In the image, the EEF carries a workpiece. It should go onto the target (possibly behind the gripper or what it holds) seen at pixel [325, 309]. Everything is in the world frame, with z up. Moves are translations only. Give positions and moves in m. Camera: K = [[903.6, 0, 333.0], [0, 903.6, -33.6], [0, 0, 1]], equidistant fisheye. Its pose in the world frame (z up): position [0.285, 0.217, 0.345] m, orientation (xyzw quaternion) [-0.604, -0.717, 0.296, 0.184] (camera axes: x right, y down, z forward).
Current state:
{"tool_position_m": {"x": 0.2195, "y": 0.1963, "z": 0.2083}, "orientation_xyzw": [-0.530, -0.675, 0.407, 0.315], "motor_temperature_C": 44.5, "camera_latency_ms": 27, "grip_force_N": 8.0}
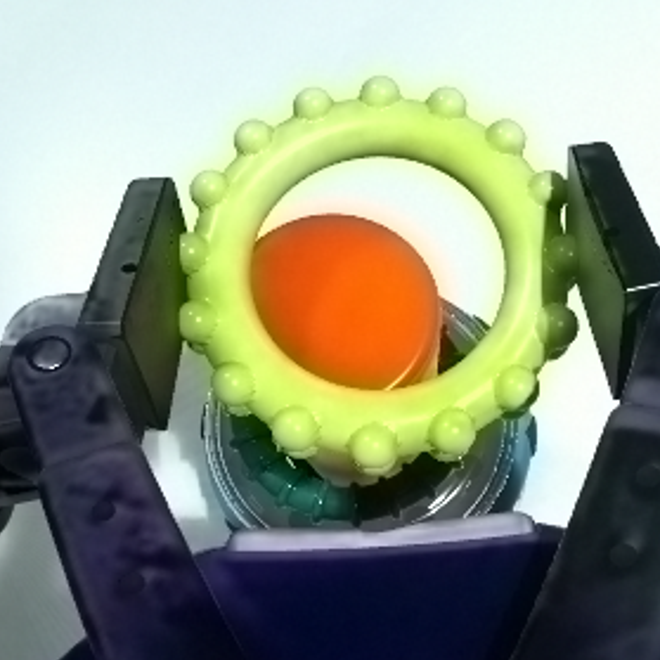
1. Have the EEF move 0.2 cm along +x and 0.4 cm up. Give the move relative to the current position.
{"x": 0.0020, "y": 0.0000, "z": 0.0040}
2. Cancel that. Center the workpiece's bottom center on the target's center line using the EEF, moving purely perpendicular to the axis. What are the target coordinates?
{"x": 0.2242, "y": 0.1875, "z": 0.2083}
